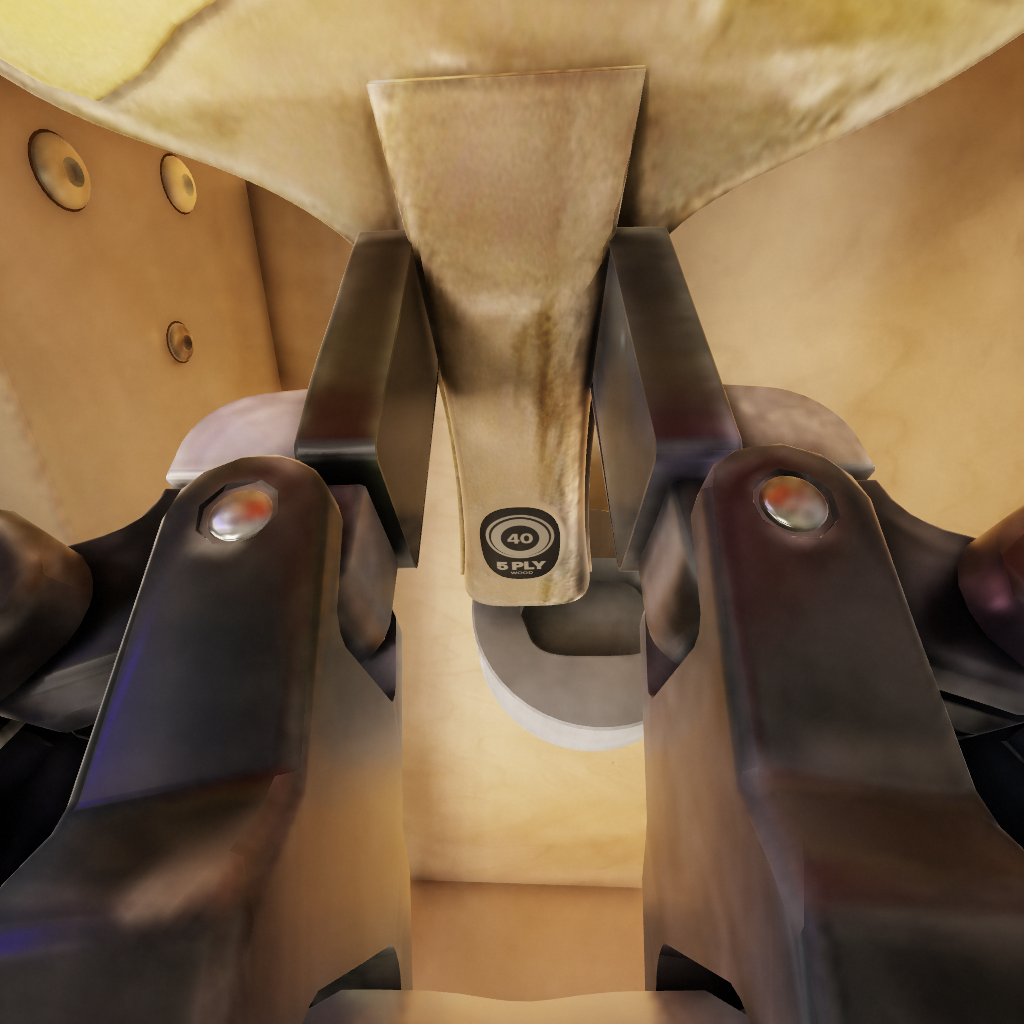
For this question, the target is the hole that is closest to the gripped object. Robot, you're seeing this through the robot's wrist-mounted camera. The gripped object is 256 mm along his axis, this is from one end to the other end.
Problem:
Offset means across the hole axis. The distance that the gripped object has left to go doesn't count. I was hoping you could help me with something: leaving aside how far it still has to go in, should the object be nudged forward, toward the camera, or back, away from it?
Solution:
forward
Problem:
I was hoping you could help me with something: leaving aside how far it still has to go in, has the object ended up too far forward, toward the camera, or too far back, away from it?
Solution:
back
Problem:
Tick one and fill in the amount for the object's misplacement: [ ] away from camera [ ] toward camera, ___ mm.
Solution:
Away from camera, 4.0 mm
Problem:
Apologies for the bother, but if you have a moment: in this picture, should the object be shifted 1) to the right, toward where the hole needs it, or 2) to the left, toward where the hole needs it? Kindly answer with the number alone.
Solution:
1
